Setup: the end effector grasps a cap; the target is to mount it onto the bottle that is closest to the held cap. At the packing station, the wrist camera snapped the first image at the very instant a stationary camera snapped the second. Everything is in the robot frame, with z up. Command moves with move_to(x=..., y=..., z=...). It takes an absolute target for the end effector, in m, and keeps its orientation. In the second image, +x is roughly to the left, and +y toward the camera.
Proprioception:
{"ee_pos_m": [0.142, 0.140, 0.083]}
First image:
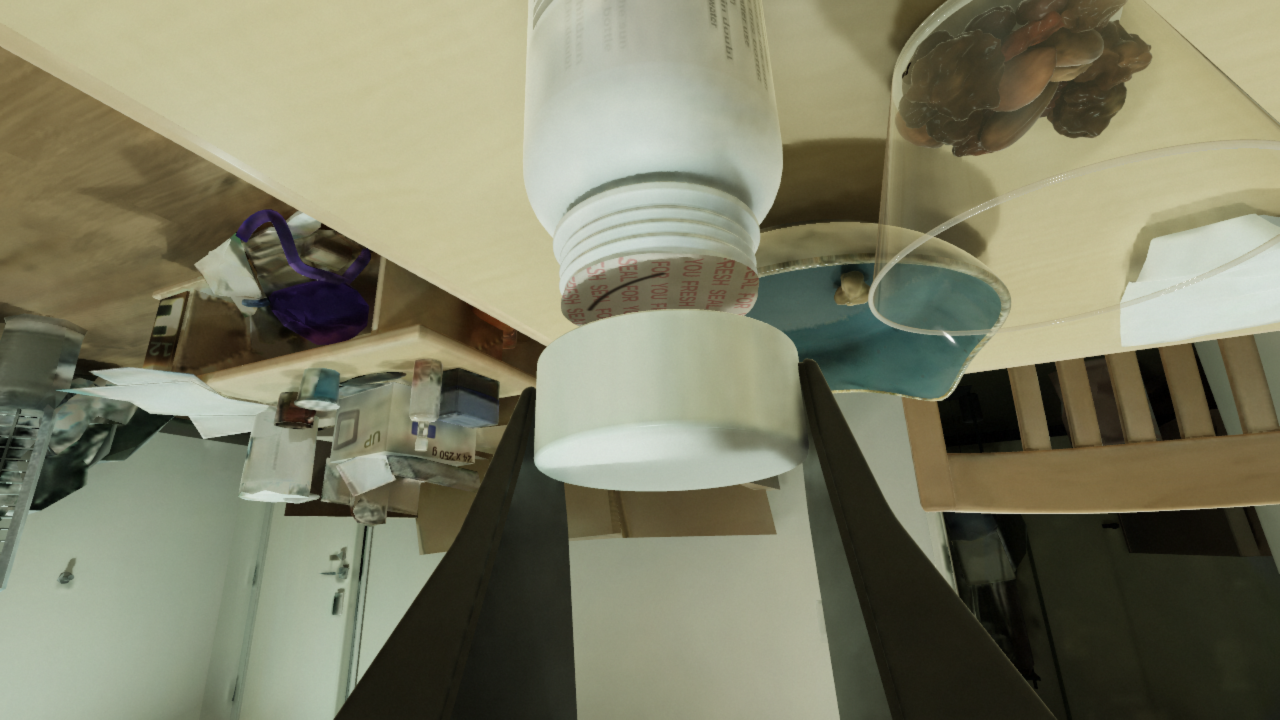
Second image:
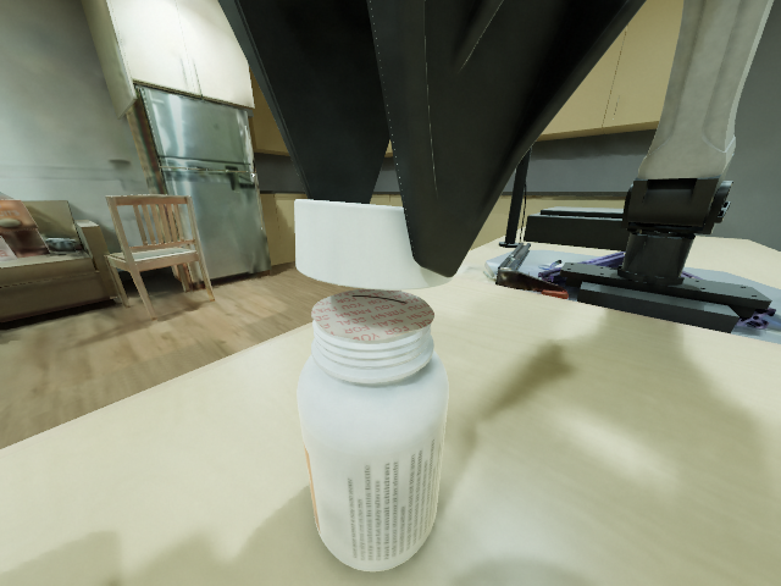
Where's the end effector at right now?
[0.142, 0.140, 0.083]

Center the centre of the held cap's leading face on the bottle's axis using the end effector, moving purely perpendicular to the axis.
move_to(x=0.144, y=0.140, z=0.083)
